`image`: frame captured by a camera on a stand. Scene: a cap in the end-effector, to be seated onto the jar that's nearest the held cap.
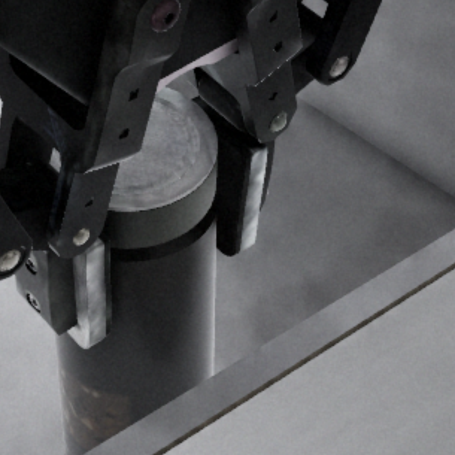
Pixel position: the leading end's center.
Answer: [127, 181]
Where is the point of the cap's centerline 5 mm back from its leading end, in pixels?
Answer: [126, 166]
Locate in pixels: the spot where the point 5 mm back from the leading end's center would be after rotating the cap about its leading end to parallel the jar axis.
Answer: [126, 164]
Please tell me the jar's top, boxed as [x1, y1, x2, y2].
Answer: [43, 151, 215, 261]
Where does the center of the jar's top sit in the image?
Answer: [129, 203]
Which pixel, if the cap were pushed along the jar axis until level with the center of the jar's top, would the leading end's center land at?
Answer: [127, 204]
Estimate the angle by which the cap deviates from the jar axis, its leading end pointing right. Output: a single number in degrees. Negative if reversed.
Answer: -1
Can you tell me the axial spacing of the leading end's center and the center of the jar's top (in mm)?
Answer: 6.5
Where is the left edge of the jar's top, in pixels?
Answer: [41, 206]
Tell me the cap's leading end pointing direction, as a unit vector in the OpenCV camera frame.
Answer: [0.02, 0.67, 0.74]
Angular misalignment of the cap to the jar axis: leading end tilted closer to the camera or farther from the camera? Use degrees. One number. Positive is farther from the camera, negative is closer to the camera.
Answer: 7
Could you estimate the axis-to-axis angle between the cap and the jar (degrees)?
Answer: 7
